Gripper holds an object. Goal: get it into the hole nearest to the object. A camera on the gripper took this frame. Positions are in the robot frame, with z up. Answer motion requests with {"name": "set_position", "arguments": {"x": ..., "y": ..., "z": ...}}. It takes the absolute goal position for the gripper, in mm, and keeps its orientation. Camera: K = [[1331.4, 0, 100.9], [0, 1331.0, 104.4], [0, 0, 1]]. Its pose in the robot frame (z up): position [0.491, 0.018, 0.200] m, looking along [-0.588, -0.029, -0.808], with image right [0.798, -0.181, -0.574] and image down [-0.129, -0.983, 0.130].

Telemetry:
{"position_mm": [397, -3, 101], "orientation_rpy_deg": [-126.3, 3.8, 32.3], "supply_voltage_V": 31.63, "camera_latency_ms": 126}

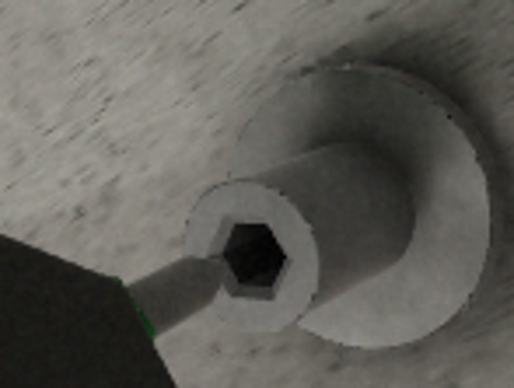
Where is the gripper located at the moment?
[397, -3, 101]
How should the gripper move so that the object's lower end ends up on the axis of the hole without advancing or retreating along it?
{"name": "set_position", "arguments": {"x": 394, "y": -4, "z": 101}}
